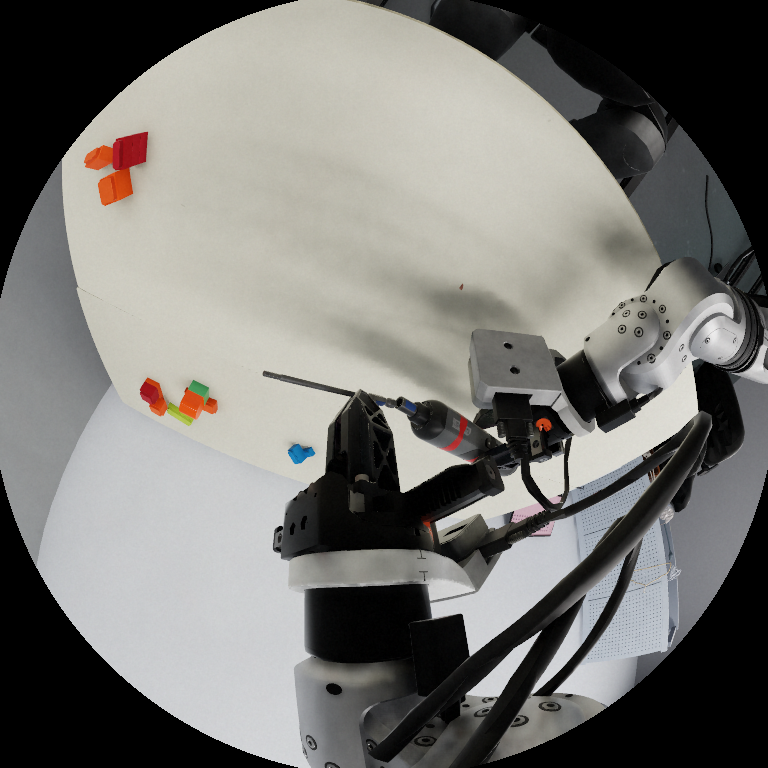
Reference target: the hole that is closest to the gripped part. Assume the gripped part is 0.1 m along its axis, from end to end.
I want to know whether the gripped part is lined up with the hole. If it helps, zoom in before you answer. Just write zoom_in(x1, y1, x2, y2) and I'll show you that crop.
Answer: zoom_in(350, 360, 450, 460)
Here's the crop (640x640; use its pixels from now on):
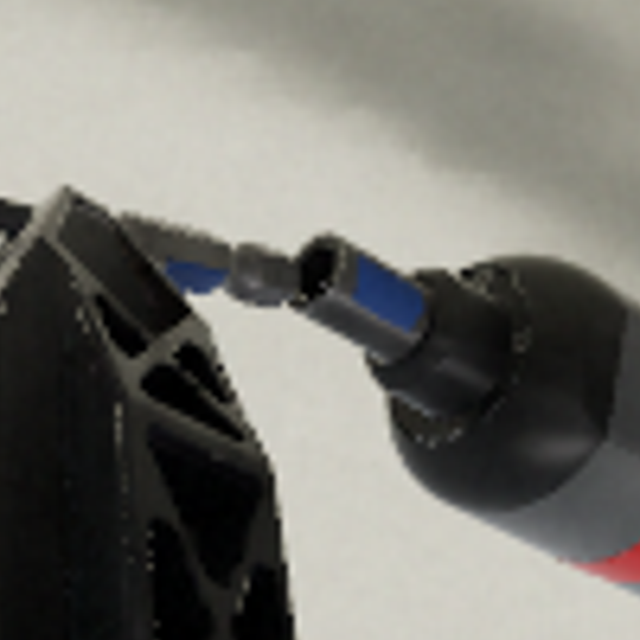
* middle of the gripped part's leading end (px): (281, 280)
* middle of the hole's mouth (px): (312, 270)
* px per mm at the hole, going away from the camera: 4.8
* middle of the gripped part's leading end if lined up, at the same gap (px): (291, 258)
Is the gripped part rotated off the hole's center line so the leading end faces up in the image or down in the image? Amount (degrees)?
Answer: up, 10.8 degrees
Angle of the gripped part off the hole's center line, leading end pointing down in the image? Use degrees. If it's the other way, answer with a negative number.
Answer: -10.8
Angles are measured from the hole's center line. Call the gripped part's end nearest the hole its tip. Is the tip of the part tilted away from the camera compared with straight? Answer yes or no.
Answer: yes
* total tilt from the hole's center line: 20.3 degrees
